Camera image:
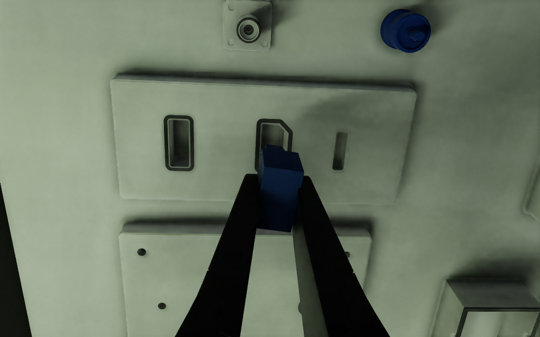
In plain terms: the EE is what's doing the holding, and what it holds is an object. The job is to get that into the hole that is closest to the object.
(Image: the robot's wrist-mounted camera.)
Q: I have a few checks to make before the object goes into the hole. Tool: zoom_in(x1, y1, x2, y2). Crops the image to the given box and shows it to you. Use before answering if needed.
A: zoom_in(170, 90, 310, 230)
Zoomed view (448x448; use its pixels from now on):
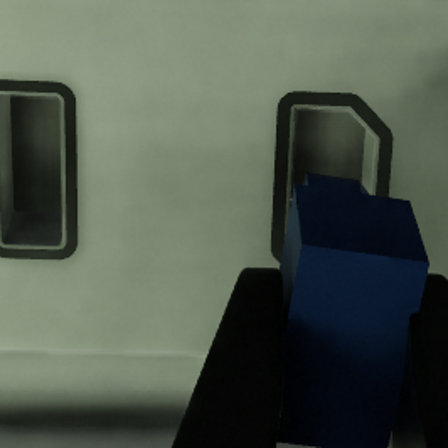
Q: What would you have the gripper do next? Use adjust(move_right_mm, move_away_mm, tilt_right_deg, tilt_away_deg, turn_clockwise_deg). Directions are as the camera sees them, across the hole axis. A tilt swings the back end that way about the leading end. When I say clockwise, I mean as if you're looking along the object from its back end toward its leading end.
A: adjust(1.8, -0.2, 0, 1, 0)
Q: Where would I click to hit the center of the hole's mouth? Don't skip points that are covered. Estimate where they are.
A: (332, 181)
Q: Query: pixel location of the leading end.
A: (328, 246)
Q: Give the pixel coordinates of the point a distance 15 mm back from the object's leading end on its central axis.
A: (337, 303)
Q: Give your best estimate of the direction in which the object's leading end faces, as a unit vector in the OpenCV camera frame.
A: [-0.06, -0.40, 0.92]
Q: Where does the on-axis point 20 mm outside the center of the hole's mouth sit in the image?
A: (344, 245)
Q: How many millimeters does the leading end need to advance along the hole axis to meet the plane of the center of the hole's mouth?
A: 19 mm
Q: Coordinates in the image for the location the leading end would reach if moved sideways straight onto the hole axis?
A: (343, 242)
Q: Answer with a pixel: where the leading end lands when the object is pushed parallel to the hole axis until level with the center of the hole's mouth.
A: (318, 185)
